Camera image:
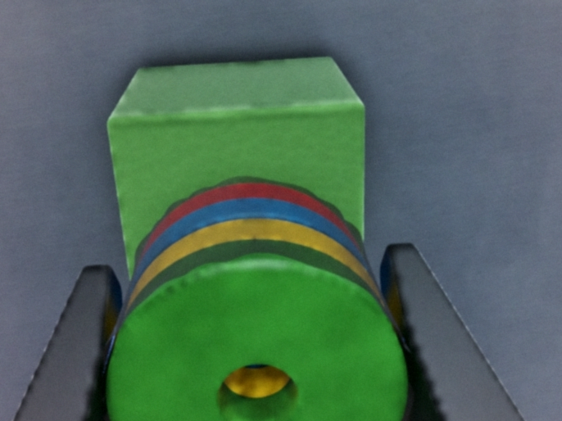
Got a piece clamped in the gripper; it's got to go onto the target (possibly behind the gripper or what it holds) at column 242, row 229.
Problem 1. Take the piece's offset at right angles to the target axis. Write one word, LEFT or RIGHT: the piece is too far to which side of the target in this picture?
RIGHT
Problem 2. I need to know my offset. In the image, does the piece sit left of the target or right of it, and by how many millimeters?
Right of it, 1.2 mm
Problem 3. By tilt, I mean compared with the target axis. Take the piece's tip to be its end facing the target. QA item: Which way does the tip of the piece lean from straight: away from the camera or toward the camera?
The tip leans 2° away from the camera.
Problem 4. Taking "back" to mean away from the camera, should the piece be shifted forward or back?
back
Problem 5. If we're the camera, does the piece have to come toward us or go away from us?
away from us
